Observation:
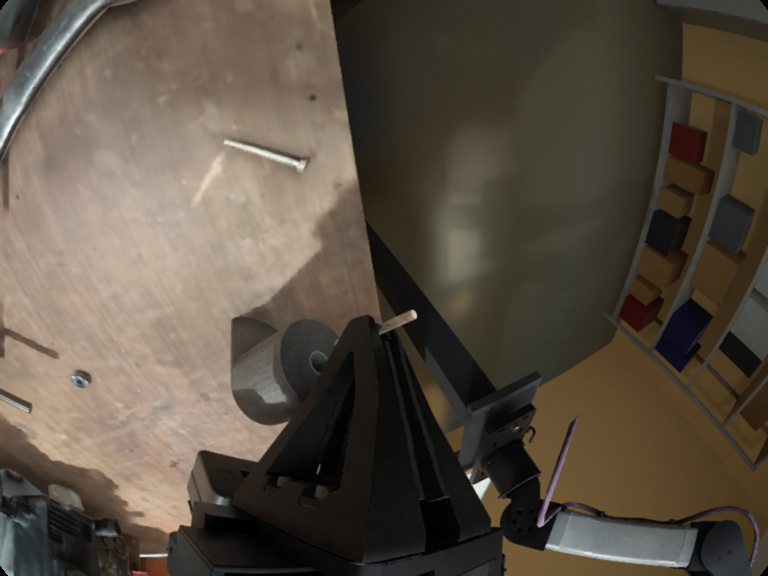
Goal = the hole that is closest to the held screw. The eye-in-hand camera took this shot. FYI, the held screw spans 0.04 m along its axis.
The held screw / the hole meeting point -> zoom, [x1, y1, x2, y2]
[280, 310, 380, 410]
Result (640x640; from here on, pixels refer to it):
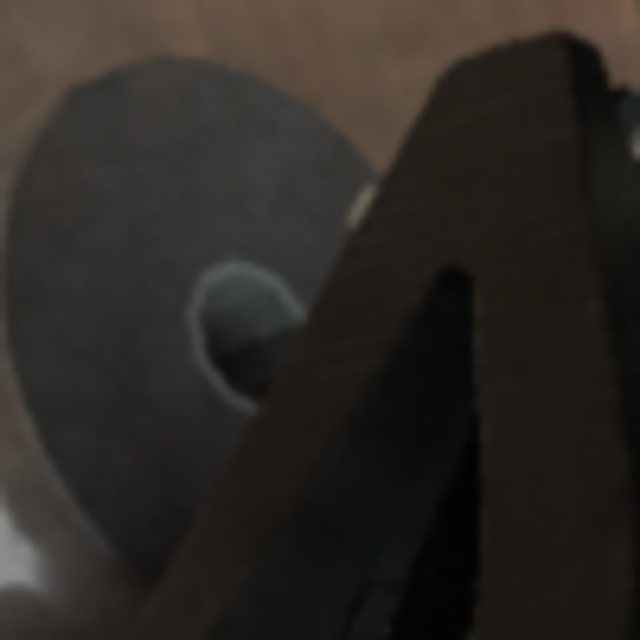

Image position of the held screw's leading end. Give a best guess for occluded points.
[387, 236]

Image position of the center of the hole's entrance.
[254, 339]

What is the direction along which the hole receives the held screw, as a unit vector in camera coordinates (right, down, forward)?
[-0.76, 0.43, 0.49]

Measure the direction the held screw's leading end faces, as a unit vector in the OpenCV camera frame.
[-0.70, 0.39, 0.60]

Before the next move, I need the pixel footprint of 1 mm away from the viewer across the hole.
9.9

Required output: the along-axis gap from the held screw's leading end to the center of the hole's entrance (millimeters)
17 mm

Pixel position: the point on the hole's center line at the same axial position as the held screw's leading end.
[419, 264]

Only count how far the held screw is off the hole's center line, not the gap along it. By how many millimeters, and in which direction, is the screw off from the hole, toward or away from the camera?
2 mm toward the camera

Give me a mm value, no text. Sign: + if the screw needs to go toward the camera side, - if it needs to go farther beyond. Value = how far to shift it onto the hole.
-2

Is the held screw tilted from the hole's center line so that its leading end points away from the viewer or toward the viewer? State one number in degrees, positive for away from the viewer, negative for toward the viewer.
7

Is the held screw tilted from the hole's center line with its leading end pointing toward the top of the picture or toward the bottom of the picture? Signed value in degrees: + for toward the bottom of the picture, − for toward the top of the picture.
-1

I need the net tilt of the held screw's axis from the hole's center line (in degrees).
7 degrees
